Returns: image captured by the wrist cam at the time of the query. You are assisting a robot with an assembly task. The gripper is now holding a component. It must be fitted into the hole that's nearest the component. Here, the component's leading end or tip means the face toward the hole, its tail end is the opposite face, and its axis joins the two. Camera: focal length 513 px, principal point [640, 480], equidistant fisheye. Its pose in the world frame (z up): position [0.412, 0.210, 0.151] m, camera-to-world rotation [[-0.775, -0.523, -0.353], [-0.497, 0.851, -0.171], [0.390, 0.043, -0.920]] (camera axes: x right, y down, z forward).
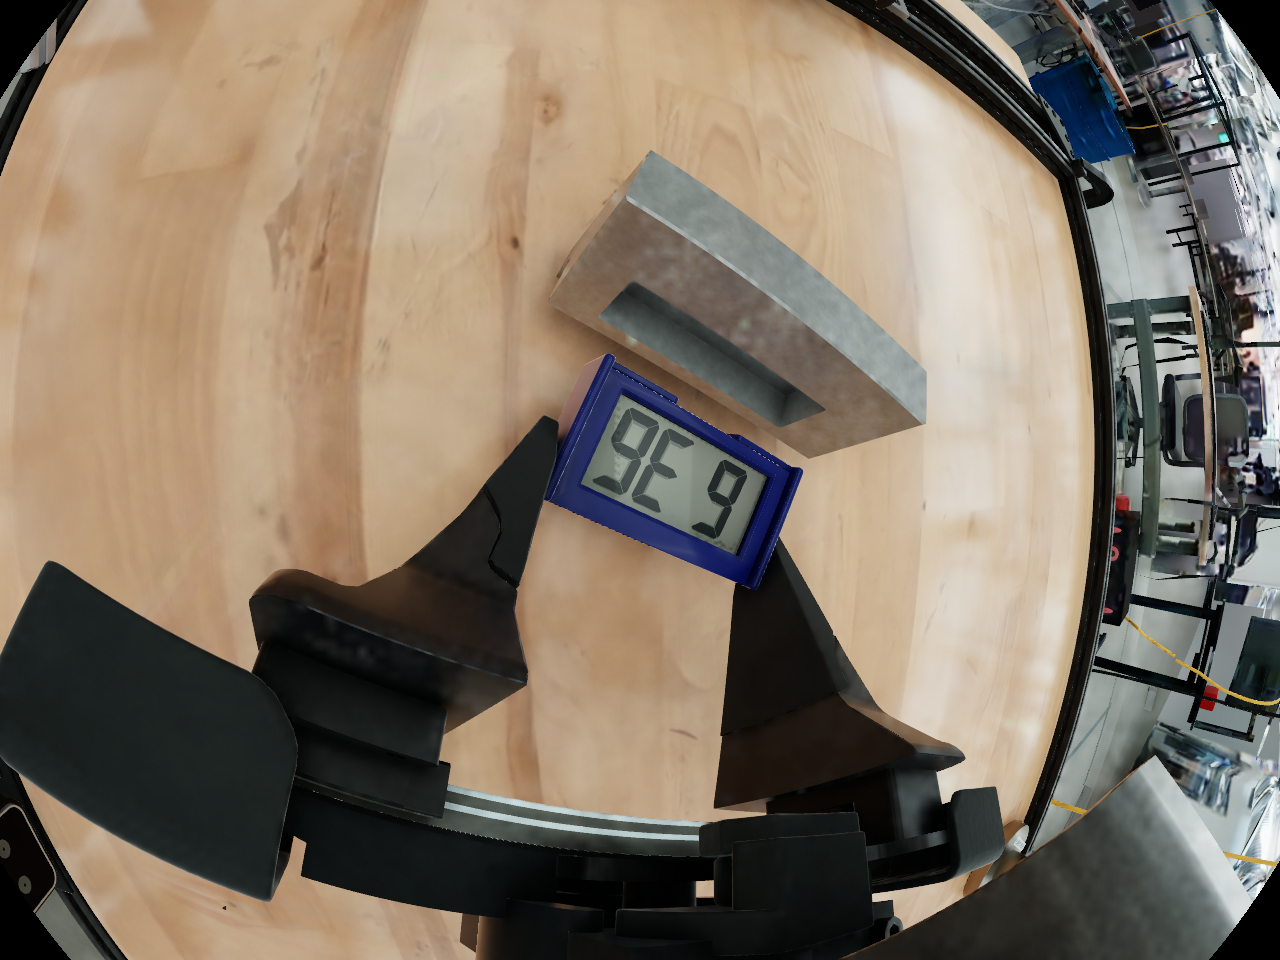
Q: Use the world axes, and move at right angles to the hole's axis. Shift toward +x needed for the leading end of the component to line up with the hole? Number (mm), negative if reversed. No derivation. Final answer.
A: 0.5
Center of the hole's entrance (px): [717, 363]
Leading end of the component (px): [700, 417]
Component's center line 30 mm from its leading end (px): [653, 528]

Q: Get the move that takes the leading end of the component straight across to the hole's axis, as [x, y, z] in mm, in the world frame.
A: [0.5, -0.4, 1.7]

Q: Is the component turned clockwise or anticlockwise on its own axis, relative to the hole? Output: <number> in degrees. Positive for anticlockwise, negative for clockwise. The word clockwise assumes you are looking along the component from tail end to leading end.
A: -1

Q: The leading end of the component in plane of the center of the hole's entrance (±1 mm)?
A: No

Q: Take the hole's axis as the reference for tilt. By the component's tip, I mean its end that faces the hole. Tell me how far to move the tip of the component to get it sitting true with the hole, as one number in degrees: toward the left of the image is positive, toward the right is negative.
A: 7°

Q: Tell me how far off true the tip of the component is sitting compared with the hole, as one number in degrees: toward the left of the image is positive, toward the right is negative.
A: -7°

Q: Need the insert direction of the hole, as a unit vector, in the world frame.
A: [0.13, -0.96, -0.24]
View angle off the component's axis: 75 degrees

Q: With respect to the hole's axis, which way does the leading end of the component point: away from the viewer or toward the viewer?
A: Toward

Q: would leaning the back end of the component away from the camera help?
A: no
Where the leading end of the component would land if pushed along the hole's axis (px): [714, 366]
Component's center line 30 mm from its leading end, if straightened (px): [669, 529]

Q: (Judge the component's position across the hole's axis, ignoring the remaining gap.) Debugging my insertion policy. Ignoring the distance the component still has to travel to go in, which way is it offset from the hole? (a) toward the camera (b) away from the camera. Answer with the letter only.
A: b

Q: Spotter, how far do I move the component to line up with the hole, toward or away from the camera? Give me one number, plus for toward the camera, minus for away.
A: +1.8 mm
